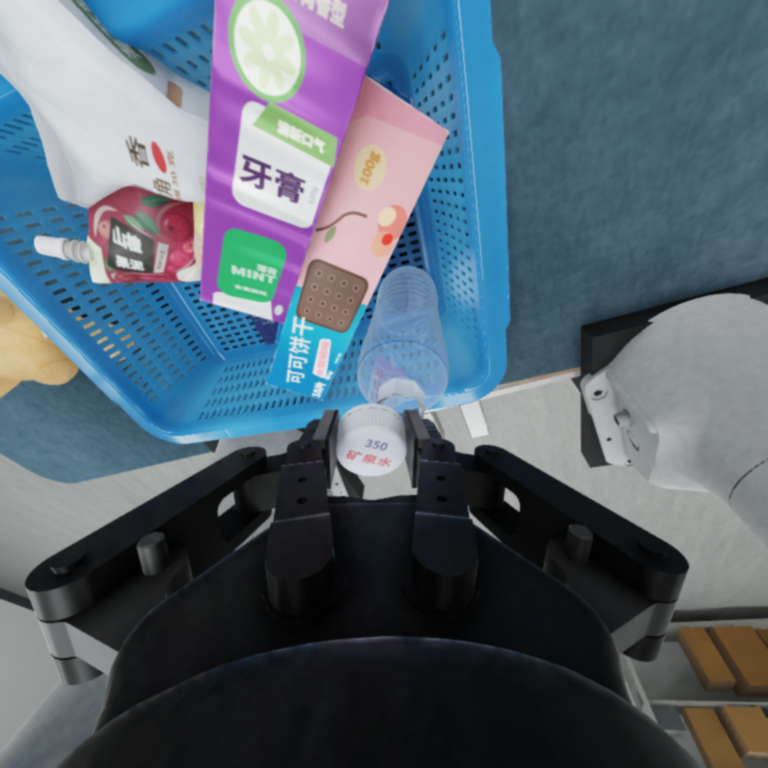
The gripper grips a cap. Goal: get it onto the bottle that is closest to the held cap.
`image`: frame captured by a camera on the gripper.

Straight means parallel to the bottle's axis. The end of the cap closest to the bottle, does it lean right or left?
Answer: It leans left.
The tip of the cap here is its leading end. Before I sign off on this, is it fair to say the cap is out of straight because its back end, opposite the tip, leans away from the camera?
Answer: No
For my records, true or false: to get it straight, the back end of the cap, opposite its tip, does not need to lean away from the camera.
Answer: False
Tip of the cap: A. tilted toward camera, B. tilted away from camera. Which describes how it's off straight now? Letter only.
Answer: B
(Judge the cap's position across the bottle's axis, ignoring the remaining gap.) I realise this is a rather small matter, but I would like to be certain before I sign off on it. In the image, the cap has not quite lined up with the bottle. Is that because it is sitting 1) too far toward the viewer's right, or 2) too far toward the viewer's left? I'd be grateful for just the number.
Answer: 2
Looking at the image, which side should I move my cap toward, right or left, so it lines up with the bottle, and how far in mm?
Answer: Right, 14 mm
